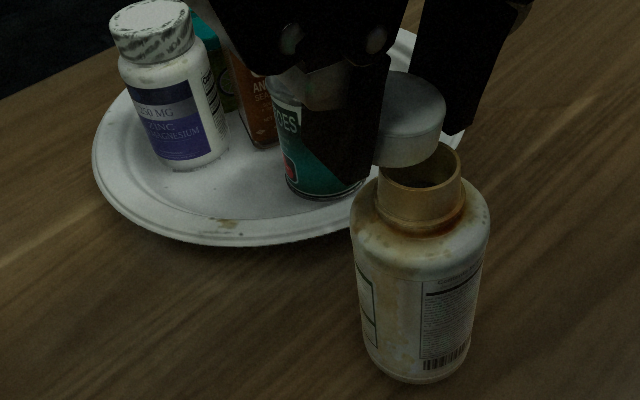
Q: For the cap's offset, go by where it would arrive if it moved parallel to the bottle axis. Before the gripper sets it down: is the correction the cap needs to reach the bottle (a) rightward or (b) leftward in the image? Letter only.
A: a
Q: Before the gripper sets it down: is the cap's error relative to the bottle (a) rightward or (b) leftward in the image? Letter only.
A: b
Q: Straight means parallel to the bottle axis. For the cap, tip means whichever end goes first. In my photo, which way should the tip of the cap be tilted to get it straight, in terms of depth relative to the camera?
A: Toward the camera
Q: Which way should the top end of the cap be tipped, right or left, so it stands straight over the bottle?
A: It should be tipped left.
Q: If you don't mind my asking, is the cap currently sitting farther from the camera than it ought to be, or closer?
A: farther
